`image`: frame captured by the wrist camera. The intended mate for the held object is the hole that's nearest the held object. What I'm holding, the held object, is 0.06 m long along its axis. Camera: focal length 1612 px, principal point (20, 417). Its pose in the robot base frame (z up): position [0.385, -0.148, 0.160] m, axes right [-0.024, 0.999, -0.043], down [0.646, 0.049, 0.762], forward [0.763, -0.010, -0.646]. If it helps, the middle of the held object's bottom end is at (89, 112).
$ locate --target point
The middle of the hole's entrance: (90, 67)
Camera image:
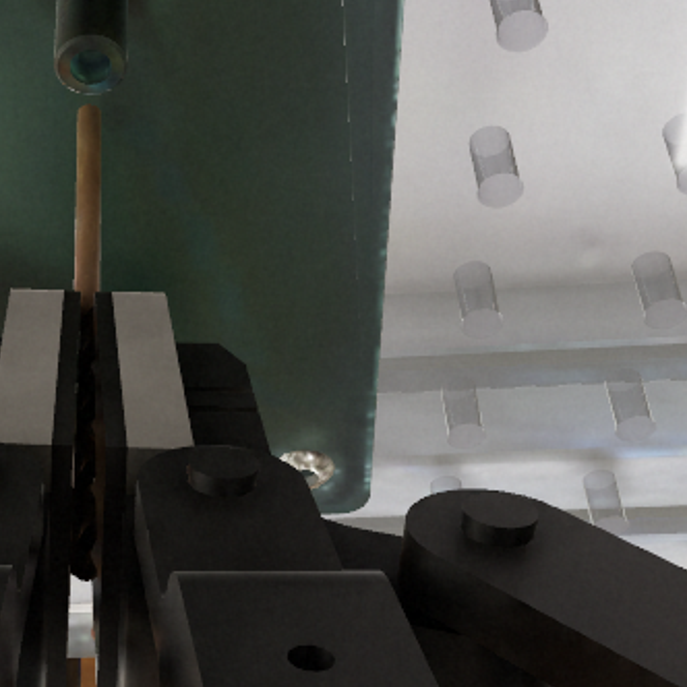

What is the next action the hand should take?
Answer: Shift the held object 2 mm closer to the camera. Then guide it straight in.
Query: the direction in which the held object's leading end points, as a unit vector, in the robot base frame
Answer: [-0.01, -0.01, -1.00]
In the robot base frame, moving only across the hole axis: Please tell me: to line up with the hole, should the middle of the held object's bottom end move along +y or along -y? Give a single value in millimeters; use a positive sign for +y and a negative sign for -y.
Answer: 0
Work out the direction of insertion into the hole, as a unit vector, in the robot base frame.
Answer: [0.00, 0.00, -1.00]
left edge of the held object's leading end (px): (77, 111)
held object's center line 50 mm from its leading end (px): (83, 484)
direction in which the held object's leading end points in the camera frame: [0.04, -0.77, 0.64]
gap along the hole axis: 6 mm
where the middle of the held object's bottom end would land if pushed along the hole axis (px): (90, 79)
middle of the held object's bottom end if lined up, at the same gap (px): (89, 99)
